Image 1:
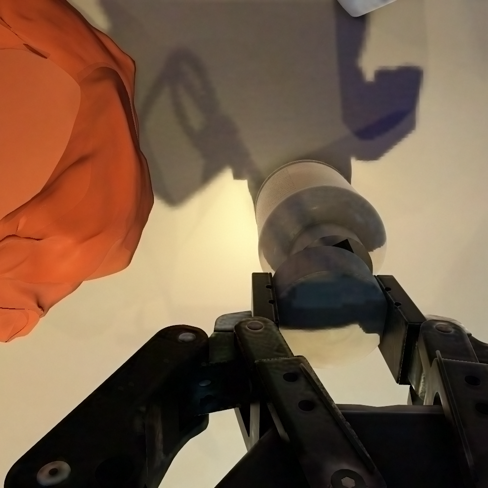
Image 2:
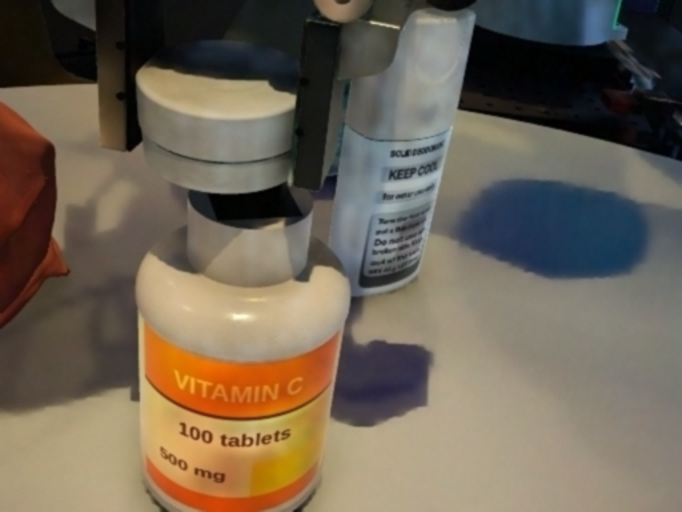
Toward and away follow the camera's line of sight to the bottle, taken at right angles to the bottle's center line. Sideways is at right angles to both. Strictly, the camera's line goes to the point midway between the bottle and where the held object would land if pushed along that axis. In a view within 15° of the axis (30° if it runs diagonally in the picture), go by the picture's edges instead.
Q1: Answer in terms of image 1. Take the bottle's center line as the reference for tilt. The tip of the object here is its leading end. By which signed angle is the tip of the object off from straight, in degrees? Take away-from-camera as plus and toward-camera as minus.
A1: -5°
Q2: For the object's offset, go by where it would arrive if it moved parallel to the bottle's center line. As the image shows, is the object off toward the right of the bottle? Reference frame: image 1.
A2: No
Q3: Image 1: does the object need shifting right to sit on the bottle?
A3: yes
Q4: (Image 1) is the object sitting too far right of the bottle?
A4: no
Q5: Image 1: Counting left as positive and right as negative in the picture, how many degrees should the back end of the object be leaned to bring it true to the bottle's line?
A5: -3°
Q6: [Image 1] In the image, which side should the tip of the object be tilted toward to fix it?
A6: Left
